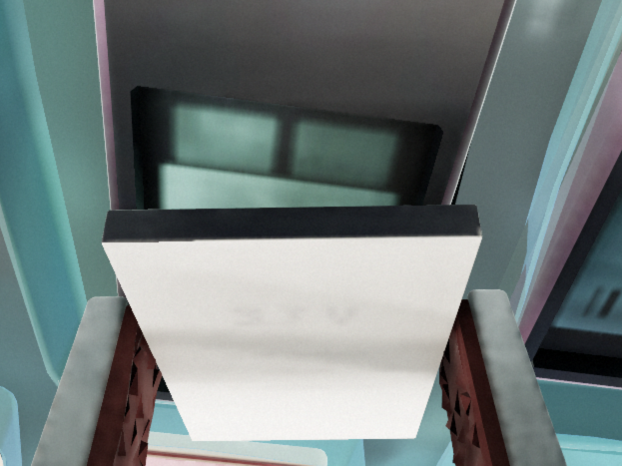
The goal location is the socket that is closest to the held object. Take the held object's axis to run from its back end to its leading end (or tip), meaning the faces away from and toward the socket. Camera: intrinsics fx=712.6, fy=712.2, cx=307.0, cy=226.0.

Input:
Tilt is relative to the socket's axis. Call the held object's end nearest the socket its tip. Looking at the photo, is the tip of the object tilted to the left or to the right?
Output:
To the left.

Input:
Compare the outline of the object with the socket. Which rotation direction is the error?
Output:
Counterclockwise

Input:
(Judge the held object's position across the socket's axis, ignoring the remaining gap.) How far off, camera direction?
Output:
2.4 mm too close to the camera.

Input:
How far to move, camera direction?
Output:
2.4 mm away from the camera.

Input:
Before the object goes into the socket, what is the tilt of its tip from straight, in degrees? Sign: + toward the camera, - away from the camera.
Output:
+14.3°

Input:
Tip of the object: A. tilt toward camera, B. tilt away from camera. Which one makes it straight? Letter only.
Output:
B

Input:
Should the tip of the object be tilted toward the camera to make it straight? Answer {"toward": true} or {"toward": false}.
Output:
{"toward": false}

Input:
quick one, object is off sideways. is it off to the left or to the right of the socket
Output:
to the right

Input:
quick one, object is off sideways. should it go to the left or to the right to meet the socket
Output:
to the left

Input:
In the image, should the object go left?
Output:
Yes
